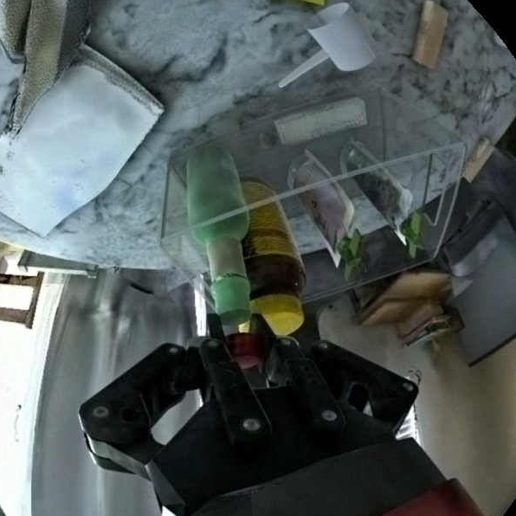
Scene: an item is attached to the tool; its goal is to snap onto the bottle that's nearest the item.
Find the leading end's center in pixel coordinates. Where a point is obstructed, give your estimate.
x=237, y=341
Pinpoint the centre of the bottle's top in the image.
x=234, y=318
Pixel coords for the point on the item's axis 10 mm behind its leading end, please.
x=239, y=357
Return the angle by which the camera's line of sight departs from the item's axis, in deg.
65 deg
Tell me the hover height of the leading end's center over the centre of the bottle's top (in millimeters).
16.6 mm
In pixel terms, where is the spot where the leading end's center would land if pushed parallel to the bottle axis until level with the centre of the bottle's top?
x=234, y=316
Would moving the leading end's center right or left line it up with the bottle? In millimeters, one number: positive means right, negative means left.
0.1
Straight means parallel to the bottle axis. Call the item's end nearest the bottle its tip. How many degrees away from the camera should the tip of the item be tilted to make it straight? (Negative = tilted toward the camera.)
-3°
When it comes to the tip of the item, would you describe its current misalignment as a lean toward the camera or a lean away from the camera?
Away
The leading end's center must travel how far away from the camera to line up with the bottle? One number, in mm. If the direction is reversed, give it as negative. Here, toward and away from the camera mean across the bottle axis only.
2.1
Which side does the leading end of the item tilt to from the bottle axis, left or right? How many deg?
0 deg
